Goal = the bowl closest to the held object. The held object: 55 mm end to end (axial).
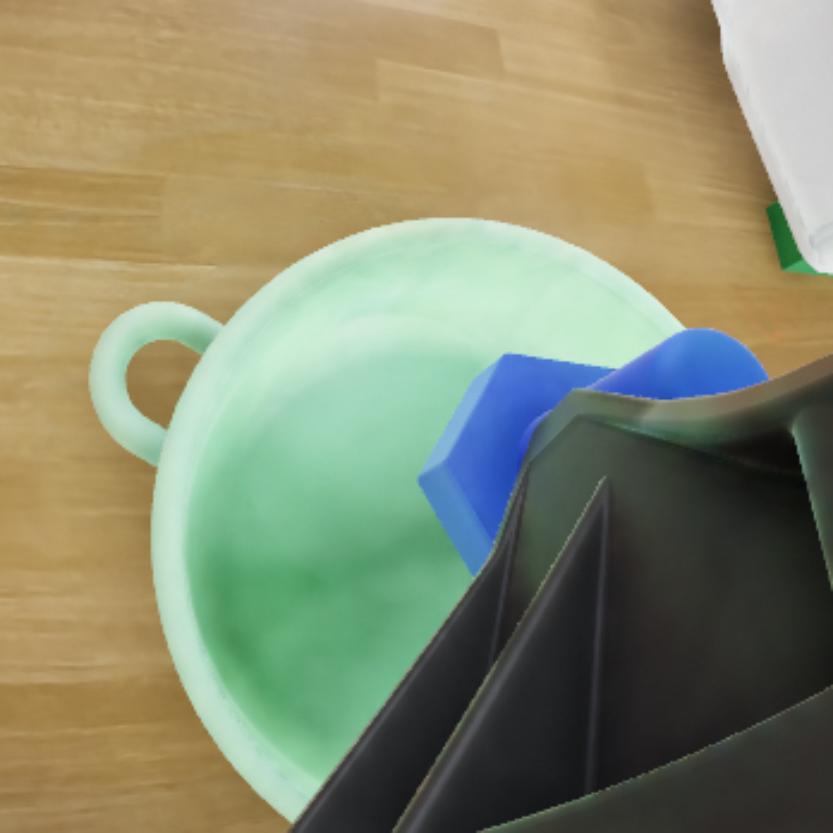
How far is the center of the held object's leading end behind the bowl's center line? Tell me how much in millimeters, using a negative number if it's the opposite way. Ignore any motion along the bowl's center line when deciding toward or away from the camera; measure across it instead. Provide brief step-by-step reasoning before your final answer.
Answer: Leading end at (536,488), bowl at (528,545)
Gap along the axis ≈ 18.3 mm
Pushed straight in, it lands at (495,500)
Its miss has a component of 21.2 px toward the viewer
Scale that way ≈ 4.13 px/mm
Offset = 21.2 / 4.13 = 5.1 mm
Answer: -5.1
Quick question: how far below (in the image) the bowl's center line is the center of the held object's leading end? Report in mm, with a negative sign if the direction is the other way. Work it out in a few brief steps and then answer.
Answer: Leading end at (536,488), bowl at (528,545)
Gap along the axis ≈ 18.3 mm
Pushed straight in, it lands at (495,500)
Its miss has a component of 51.7 px toward the top of the picture
Scale that way ≈ 4.63 px/mm
Offset = 51.7 / 4.63 = 11.2 mm
Answer: -11.2
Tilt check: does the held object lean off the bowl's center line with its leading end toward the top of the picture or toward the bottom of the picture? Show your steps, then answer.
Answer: Leading end at (536,488)
10 mm back along its center line: (562,476)
If it were straight, that would be at (563,480)
The difference has a component of 3.6 px toward the top of the picture
At about 5.47 px/mm, that's 3.6 / 5.47 = 0.7 mm
Its tail end leans asin(0.7 / 10) = 4° that way, so its leading end points toward the bottom of the picture
Answer: down
